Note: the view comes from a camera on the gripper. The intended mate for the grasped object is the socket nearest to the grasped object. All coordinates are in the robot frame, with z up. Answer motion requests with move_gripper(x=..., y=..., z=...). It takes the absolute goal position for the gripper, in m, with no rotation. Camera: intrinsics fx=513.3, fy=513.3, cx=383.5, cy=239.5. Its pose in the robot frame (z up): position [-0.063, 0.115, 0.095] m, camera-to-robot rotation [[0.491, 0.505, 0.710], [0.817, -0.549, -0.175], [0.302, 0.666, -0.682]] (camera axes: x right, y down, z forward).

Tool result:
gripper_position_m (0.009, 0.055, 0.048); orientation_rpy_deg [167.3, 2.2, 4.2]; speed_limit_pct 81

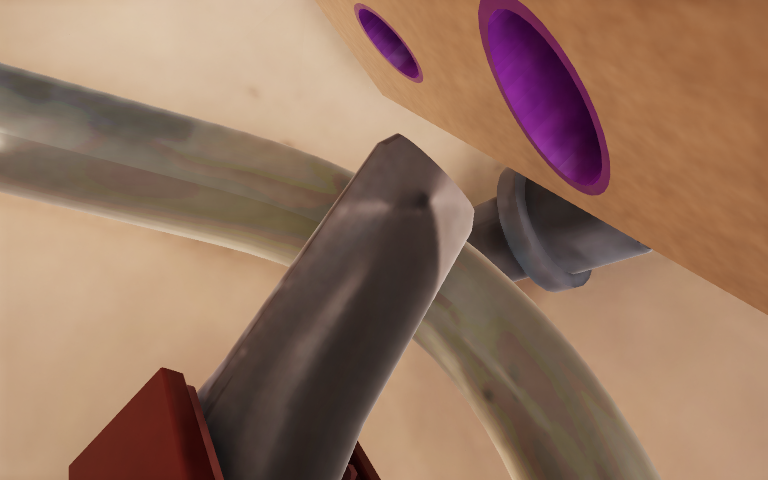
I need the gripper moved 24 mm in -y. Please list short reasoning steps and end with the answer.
Now at (0.009, 0.055, 0.048)
Move by (0.000, -0.024, 0.000)
x: 0.009 + 0.000 = 0.009
y: 0.055 - 0.024 = 0.031
z: 0.048 + 0.000 = 0.048
Final answer: move_gripper(x=0.009, y=0.031, z=0.048)
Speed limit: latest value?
81%
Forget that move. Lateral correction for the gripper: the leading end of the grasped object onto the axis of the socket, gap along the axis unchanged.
move_gripper(x=0.001, y=0.059, z=0.062)
